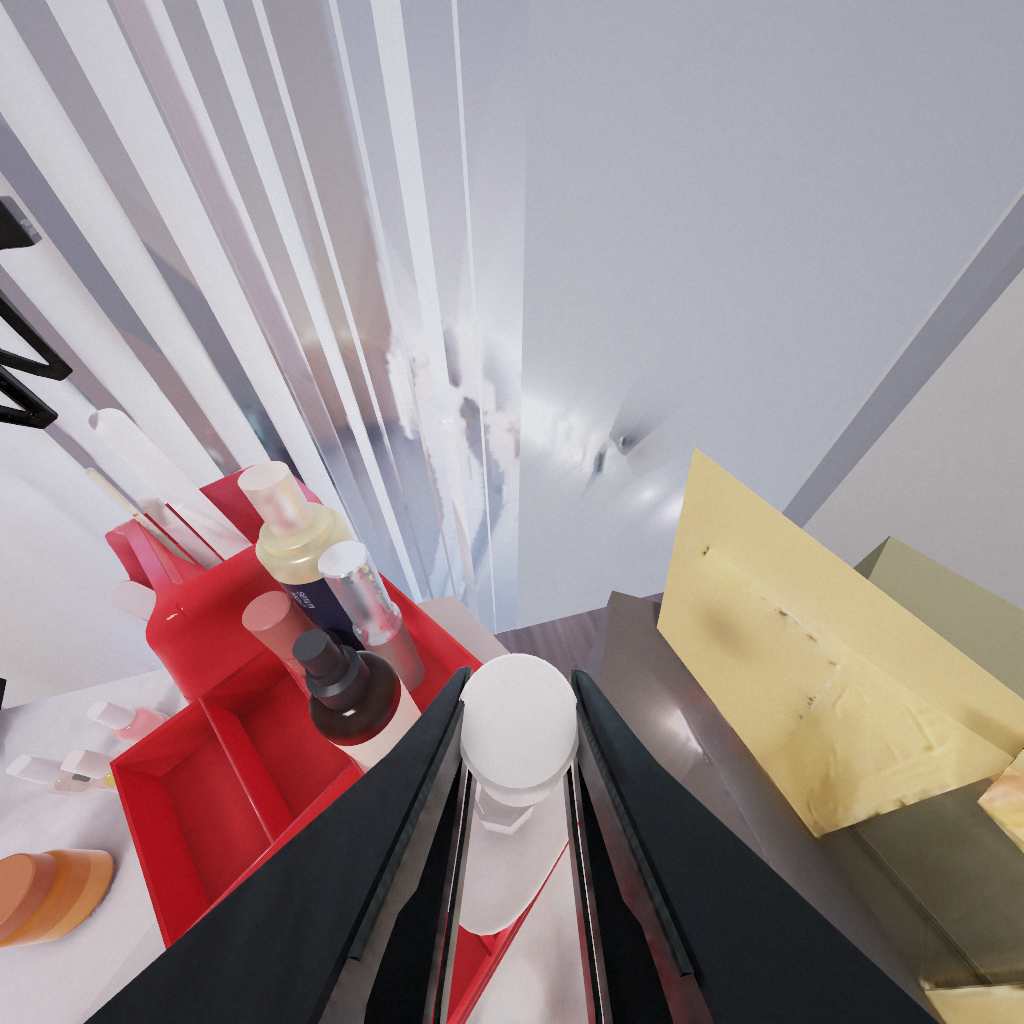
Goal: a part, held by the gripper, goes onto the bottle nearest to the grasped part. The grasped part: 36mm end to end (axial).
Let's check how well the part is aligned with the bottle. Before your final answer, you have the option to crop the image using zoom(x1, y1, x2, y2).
zoom(400, 630, 630, 860)
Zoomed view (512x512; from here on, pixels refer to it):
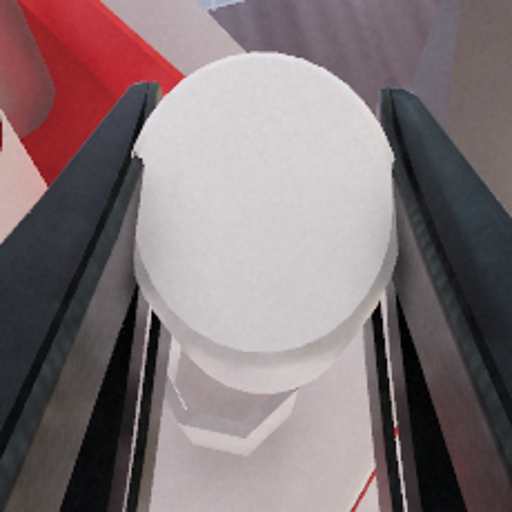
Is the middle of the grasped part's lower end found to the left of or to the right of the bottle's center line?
Right
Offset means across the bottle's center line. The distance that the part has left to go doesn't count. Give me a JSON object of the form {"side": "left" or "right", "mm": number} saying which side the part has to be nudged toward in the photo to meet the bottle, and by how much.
{"side": "left", "mm": 5}
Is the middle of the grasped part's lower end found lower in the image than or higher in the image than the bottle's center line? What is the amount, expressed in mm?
Higher, 6 mm
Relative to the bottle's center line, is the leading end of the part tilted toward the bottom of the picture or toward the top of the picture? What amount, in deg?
Up, 4°
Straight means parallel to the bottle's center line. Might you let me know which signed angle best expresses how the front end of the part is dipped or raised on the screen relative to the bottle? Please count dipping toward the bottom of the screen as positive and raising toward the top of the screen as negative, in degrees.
-4°
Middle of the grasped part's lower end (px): (263, 257)
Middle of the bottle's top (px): (227, 330)
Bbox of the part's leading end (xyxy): [157, 143, 369, 392]
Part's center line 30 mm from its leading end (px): (262, 204)
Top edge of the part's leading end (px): (262, 142)
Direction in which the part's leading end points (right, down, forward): [0.02, 0.66, 0.75]
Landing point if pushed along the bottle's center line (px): (262, 274)
